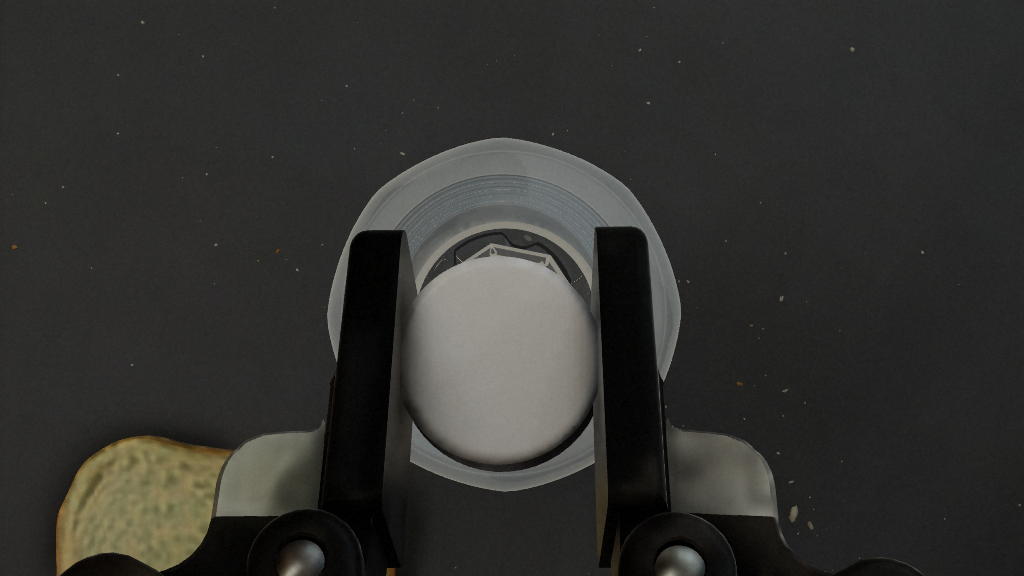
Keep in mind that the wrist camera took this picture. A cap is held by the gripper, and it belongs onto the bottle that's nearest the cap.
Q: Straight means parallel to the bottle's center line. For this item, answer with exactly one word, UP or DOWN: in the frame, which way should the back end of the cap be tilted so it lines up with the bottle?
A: DOWN
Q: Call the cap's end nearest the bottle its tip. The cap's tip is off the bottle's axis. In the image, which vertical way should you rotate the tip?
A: Up
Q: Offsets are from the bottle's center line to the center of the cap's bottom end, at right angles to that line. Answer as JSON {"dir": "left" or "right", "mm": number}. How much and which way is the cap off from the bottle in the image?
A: {"dir": "left", "mm": 0.6}
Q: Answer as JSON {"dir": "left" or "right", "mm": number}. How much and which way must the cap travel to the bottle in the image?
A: {"dir": "right", "mm": 0.6}
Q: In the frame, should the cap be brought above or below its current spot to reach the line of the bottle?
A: Above
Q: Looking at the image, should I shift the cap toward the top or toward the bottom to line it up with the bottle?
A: Shift it toward the top of the image.
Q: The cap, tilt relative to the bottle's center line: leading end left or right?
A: Right
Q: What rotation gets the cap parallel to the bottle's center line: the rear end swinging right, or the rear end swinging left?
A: Right
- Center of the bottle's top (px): (506, 320)
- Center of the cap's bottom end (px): (502, 368)
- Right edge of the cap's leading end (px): (604, 368)
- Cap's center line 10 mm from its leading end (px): (499, 362)
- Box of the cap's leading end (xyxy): [400, 268, 603, 471]
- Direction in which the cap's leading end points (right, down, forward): [0.02, 0.15, 0.99]
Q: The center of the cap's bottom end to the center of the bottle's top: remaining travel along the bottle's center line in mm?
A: Hard to tell from nearly end-on: roughly 0 to 11 mm. A look from the side would help.
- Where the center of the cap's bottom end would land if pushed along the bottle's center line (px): (501, 367)
